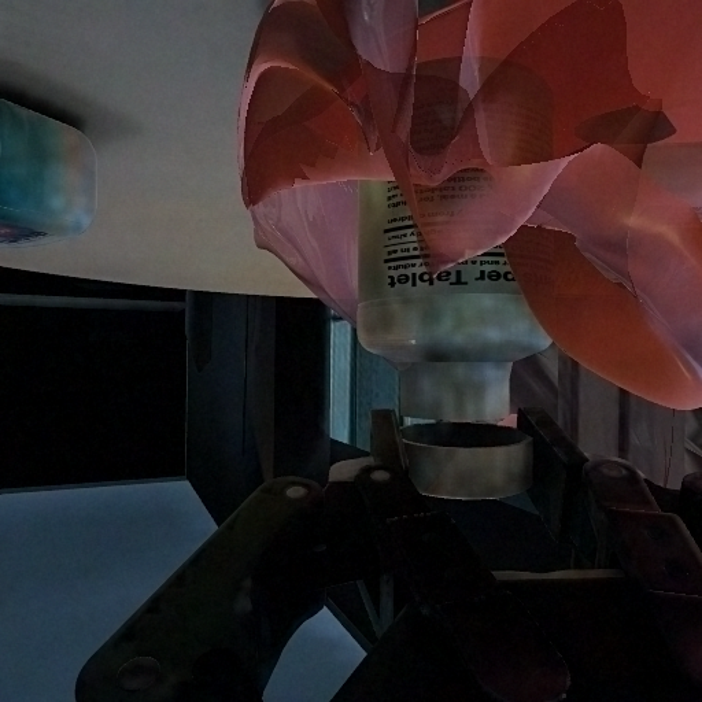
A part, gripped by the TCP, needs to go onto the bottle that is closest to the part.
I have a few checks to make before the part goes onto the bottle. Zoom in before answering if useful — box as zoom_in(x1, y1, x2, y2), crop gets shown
zoom_in(350, 360, 560, 570)
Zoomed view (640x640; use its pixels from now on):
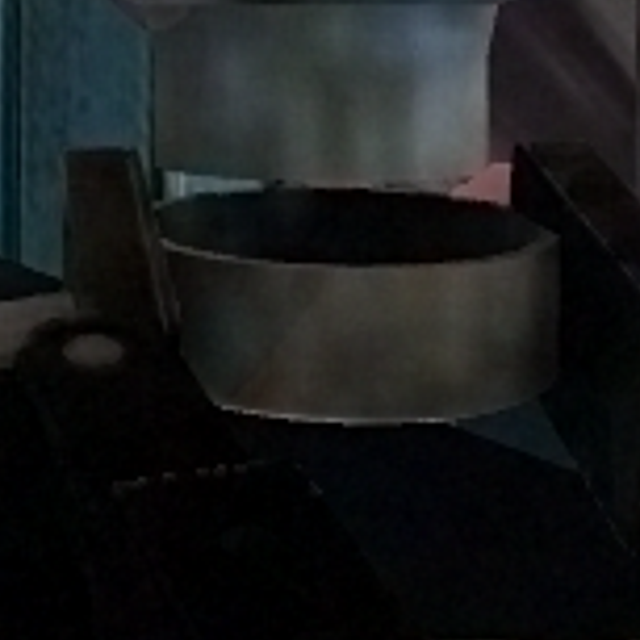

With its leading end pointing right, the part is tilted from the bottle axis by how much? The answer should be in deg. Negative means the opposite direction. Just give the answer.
0

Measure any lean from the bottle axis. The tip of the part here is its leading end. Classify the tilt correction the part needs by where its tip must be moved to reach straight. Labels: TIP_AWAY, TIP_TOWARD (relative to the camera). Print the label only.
TIP_AWAY

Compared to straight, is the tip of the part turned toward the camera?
Yes

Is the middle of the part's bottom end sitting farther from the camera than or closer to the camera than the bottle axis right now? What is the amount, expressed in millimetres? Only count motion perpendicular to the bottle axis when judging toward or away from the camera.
Hard to tell from this view: somewhere between 9 mm closer and 9 mm farther. I'd look again from closer, or from another side.

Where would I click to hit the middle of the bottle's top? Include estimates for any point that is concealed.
[318, 165]

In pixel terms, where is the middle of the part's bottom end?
[337, 222]

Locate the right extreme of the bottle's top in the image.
[489, 168]

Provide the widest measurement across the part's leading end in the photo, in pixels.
434

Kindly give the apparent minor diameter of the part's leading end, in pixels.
84

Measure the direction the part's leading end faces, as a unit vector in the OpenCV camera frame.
[-0.01, -1.00, -0.05]

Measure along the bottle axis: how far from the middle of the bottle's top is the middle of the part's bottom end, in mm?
5 mm

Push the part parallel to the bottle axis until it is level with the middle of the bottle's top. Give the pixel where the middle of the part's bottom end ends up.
[337, 168]

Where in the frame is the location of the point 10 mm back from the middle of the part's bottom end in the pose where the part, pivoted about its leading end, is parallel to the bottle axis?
[338, 331]

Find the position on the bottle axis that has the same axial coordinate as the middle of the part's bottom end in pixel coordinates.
[318, 218]

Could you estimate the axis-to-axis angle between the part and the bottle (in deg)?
4
